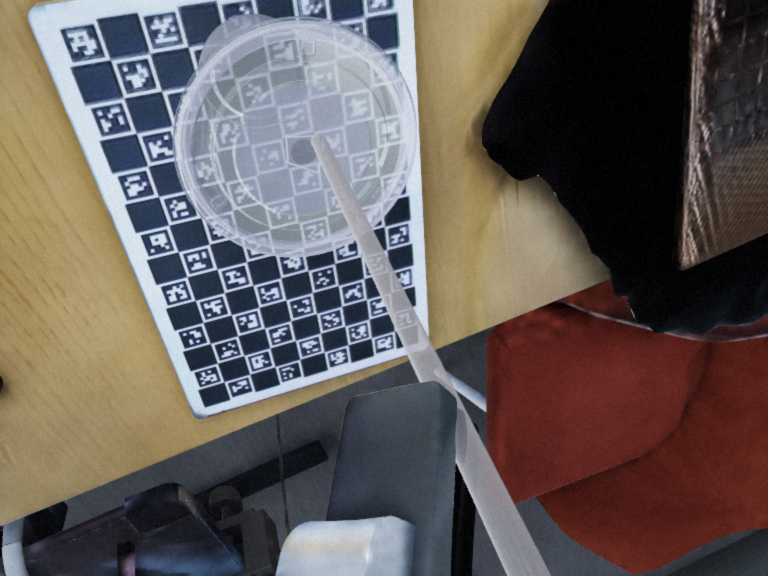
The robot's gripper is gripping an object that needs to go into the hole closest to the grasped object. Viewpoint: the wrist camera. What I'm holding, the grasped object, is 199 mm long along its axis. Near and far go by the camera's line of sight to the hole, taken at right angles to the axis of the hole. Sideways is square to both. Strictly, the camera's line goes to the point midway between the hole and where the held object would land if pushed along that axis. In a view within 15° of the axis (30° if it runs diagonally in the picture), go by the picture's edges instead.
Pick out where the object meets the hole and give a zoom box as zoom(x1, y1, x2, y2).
zoom(210, 60, 350, 200)
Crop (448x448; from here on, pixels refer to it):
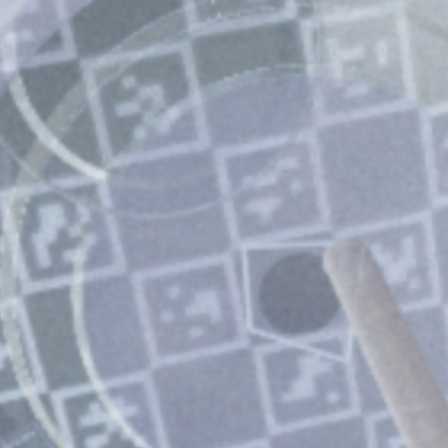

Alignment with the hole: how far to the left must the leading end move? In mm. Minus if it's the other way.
6.0

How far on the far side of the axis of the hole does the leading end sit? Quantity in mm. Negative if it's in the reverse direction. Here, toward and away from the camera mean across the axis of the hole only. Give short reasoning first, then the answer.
Leading end at [348, 259], hole at [314, 297]
Gap along the axis ≈ 14.6 mm
Pushed straight in, it lands at [321, 219]
Its miss has a component of 62.1 px nearer to the camera
Scale that way ≈ 7.5 px/mm
Offset = 62.1 / 7.5 = 8.3 mm
Answer: -8.3

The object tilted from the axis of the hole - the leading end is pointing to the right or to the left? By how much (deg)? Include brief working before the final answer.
Leading end at [348, 259]
30 mm back along its center line: [397, 362]
If it were straight, that would be at [411, 357]
The difference has a component of 14.2 px to the left
At about 9.33 px/mm, that's 14.2 / 9.33 = 1.5 mm
Its back end leans asin(1.5 / 30) = 3° that way, so its leading end points to the right
Answer: right, 3 deg

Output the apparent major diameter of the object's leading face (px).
51 px

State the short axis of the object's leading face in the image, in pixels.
48 px

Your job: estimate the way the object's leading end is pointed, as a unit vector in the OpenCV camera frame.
[-0.26, -0.56, 0.78]

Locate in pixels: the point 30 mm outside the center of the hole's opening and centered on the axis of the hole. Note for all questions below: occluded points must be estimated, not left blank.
[369, 391]

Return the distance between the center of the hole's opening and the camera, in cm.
24.8 cm

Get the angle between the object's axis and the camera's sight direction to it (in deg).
23 deg
